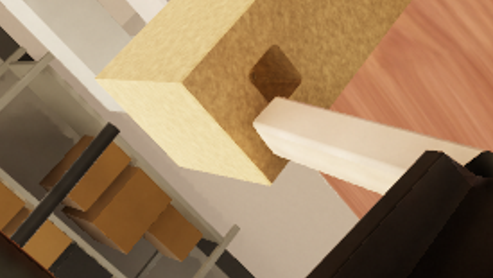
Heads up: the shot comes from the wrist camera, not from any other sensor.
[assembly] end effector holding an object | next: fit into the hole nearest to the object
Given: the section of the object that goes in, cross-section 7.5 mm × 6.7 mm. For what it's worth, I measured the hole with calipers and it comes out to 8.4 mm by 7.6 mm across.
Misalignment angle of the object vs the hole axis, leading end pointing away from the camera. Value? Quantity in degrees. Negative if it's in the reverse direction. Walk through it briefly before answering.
If it were straight, the object would be seen about 36° from end-on
It's seen about 35° from end-on
Its rear end leans 36 - 35 = 1° nearer to the camera, so its leading end points further from the camera
Answer: 1

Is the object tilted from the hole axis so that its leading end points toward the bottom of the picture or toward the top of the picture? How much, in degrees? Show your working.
Leading end at [275, 124]
20 mm back along its center line: [355, 152]
If it were straight, that would be at [361, 134]
The difference has a component of 18.5 px toward the bottom of the picture
At about 7.42 px/mm, that's 18.5 / 7.42 = 2.5 mm
Its rear end leans asin(2.5 / 20) = 7° that way, so its leading end points toward the top of the picture
Answer: up, 7 degrees

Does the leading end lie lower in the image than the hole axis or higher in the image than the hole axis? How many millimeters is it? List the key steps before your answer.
Leading end at [275, 124], hole at [275, 77]
Gap along the axis ≈ 2.1 mm
Pushed straight in, it lands at [267, 123]
Its miss has a component of 47.0 px toward the bottom of the picture
Scale that way ≈ 6.35 px/mm
Offset = 47.0 / 6.35 = 7.4 mm
Answer: lower, 7.4 mm
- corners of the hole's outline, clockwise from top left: [274, 41], [304, 79], [277, 113], [245, 75]
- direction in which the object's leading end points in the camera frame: [-0.62, -0.15, 0.77]
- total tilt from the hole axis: 7 degrees
